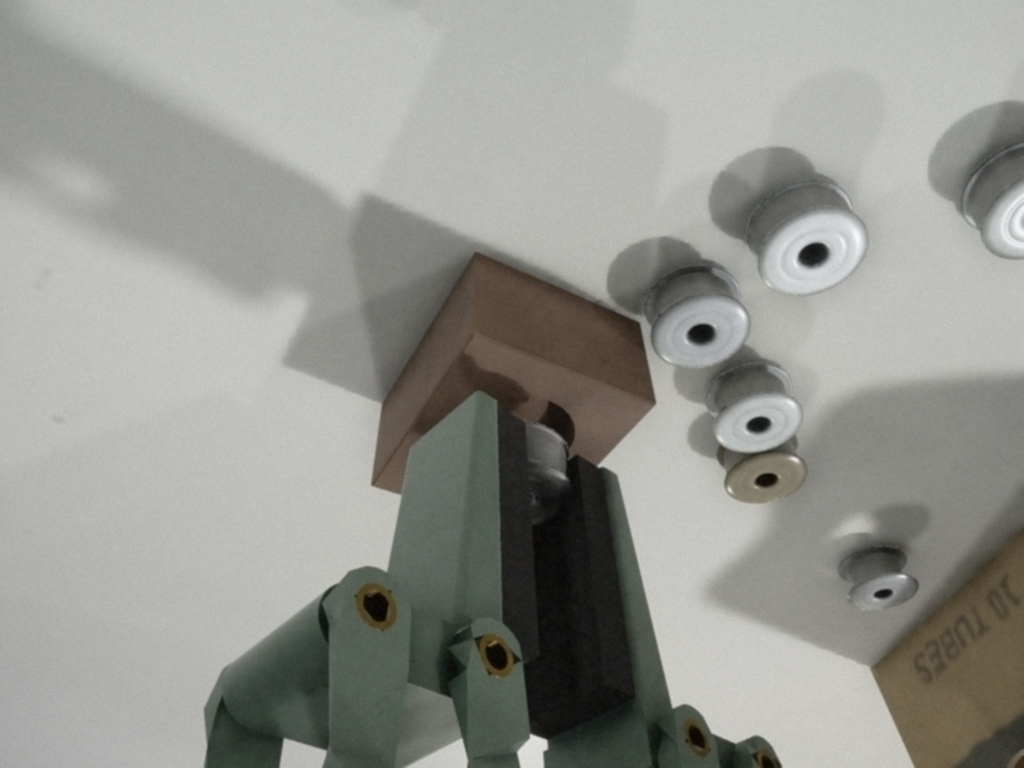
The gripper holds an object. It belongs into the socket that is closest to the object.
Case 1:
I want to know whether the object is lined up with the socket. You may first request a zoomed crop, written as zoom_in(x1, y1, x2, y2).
zoom_in(430, 330, 620, 520)
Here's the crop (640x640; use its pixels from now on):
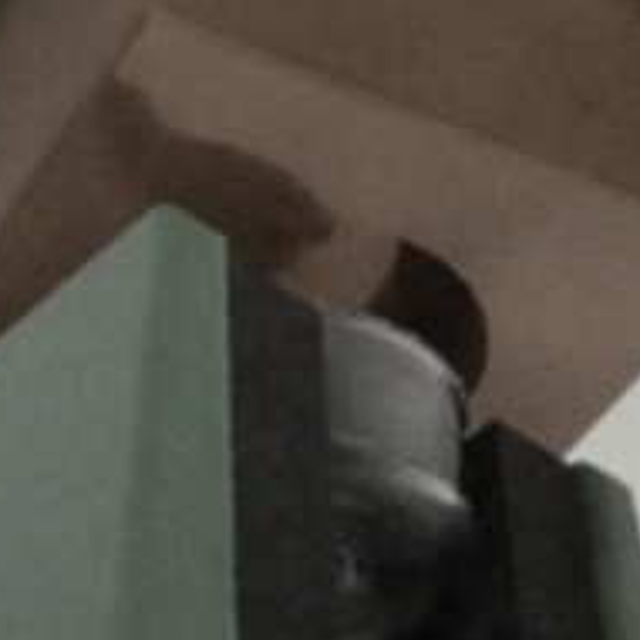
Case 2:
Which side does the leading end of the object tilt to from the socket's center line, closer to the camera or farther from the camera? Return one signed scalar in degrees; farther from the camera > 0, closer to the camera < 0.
0
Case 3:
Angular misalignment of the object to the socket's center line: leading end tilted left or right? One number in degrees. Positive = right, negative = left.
0
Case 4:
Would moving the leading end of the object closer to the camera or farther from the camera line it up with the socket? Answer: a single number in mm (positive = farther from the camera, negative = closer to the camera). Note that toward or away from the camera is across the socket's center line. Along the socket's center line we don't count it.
+3.6
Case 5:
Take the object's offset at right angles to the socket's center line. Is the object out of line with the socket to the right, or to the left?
left
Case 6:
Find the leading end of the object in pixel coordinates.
[290, 416]
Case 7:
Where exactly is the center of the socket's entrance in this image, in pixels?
[301, 352]
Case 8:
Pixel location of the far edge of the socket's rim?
[304, 472]
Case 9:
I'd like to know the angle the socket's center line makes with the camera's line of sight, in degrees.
48
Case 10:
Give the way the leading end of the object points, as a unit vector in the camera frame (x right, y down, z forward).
[-0.02, -0.70, 0.71]
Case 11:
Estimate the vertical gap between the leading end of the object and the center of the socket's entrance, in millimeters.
8.5
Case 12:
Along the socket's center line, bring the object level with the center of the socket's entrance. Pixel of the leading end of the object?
[287, 316]
